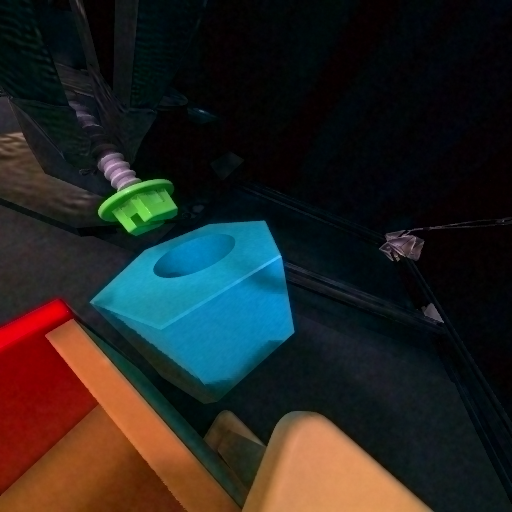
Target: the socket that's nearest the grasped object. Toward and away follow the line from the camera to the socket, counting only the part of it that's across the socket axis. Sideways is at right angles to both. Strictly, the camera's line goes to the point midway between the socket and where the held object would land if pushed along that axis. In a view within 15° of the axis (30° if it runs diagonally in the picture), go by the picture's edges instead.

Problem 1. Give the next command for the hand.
Tilt the grasped object's tail end 9° right and 20° to the near side, pivoting on its leading end. Shift the grasped object 9.9 mm right and 21.4 mm to the near side. Then slide it straight in.
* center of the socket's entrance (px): (196, 251)
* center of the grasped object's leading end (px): (156, 222)
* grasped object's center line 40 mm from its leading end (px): (97, 143)
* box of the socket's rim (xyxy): [153, 234, 235, 277]
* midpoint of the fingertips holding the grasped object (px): (107, 167)
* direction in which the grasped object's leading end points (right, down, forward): [0.51, 0.83, 0.24]
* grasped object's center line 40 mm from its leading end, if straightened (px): (103, 123)
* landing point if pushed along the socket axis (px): (169, 247)
